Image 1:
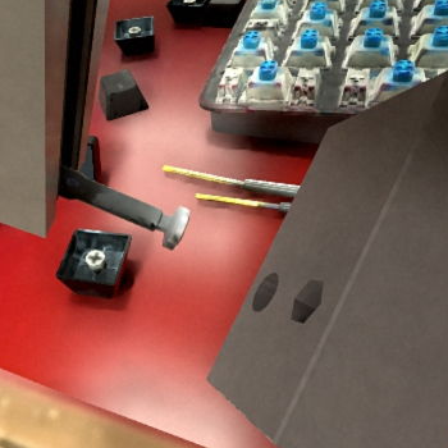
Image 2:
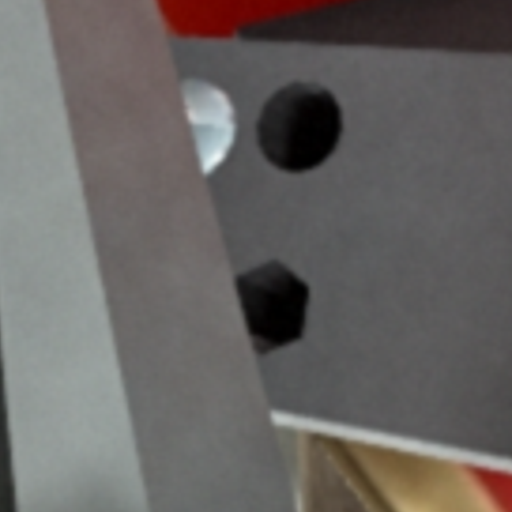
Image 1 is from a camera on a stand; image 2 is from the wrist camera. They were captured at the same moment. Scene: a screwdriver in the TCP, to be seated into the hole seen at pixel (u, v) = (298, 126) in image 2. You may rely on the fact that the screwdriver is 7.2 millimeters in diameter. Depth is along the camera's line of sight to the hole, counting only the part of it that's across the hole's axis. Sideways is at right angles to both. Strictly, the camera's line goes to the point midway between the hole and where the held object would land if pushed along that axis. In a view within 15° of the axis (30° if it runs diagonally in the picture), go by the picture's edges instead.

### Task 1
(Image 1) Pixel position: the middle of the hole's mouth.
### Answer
(265, 292)
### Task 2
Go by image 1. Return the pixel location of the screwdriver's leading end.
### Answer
(182, 231)
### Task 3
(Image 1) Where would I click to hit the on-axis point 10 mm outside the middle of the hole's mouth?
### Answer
(216, 266)
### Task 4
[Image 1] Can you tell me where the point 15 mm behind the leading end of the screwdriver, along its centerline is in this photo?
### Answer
(95, 194)
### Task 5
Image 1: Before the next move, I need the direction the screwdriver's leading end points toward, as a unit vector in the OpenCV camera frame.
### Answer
[0.92, 0.38, 0.07]
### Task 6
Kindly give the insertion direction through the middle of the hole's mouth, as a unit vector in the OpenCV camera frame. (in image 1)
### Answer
[0.88, 0.45, 0.12]
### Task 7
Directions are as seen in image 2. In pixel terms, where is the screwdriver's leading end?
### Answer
(196, 133)
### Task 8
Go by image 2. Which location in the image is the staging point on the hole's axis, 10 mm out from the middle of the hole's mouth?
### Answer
(244, 92)
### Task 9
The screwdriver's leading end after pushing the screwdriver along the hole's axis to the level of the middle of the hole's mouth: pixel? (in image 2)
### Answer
(308, 196)
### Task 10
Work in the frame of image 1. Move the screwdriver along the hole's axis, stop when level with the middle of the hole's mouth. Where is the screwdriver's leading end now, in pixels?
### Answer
(284, 284)
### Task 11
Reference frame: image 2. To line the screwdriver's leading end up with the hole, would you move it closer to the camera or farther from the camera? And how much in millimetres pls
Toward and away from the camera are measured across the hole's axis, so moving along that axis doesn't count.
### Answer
4.0 mm farther
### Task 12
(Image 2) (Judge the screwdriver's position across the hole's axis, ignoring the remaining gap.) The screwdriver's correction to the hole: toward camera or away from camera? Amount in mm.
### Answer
Away from camera, 4.0 mm.
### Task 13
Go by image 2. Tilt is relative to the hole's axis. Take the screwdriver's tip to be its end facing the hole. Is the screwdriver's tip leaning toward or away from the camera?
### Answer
It's leaning toward the camera.
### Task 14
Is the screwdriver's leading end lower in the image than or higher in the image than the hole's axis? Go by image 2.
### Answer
Lower
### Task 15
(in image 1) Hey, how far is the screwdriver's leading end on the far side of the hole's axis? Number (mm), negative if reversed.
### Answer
-5.4
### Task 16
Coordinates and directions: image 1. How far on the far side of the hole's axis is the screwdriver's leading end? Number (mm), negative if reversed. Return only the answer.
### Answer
-5.4
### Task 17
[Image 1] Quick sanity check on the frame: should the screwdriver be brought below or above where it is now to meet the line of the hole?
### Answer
Below
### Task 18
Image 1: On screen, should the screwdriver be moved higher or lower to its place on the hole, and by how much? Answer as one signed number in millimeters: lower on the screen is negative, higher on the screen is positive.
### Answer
-2.7 mm
